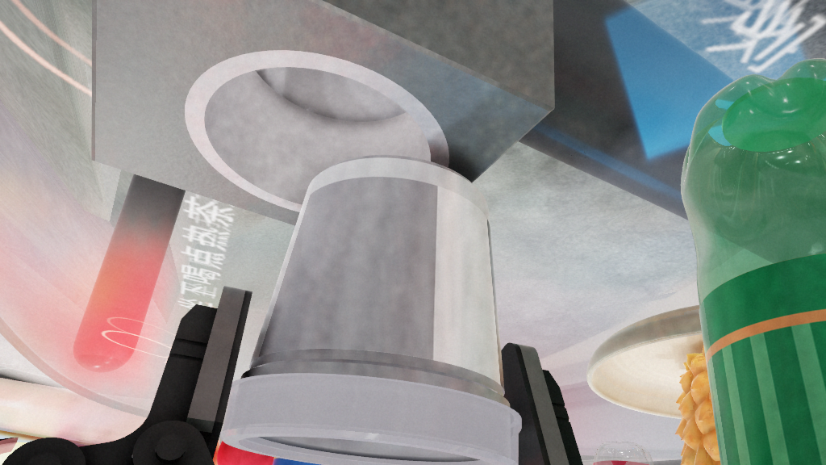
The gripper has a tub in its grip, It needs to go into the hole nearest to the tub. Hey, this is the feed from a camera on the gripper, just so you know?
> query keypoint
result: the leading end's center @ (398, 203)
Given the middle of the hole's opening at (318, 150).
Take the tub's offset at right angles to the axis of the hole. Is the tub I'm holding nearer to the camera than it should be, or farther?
It's farther than it should be.
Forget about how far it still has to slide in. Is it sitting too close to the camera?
No
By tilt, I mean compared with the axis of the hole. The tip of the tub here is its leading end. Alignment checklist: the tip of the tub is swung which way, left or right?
left
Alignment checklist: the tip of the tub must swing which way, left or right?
right
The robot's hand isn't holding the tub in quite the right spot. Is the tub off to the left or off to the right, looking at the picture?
It's off to the right.
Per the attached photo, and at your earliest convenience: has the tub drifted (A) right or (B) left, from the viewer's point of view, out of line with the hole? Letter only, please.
A
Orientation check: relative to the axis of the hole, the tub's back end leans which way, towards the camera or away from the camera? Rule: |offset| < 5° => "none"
none
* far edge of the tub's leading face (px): (386, 240)
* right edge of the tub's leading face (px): (483, 218)
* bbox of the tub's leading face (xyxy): [310, 153, 486, 242]
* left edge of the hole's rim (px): (205, 128)
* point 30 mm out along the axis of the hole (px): (295, 249)
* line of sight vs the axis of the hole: 54°
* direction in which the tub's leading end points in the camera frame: [0.09, -0.89, 0.45]
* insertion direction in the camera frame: [0.11, -0.86, 0.49]
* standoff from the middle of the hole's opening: 3.6 mm
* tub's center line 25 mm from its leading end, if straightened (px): (386, 282)
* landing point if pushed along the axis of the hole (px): (399, 193)
